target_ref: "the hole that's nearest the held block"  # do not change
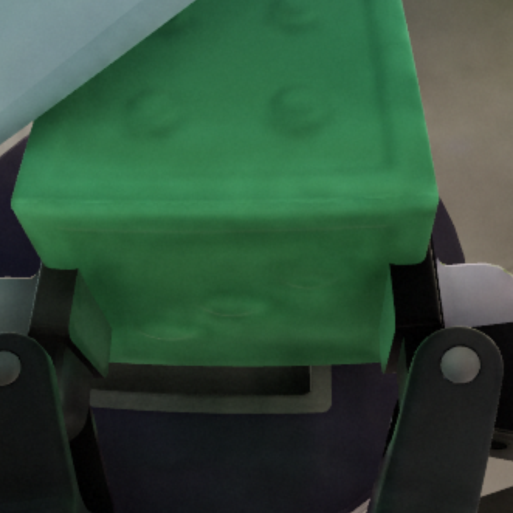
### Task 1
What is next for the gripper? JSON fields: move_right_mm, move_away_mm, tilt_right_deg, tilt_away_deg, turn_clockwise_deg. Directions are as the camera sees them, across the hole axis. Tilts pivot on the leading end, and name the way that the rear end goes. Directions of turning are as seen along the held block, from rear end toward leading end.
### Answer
{"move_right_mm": -15.3, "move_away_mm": 6.6, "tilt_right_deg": 1, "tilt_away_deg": -1, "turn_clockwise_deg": 0}
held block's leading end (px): [252, 244]
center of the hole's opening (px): [185, 280]
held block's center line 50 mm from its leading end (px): [235, 72]
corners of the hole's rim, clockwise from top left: [85, 181], [306, 180], [311, 395], [46, 385]
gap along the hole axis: 23 mm
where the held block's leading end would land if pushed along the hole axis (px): [256, 295]
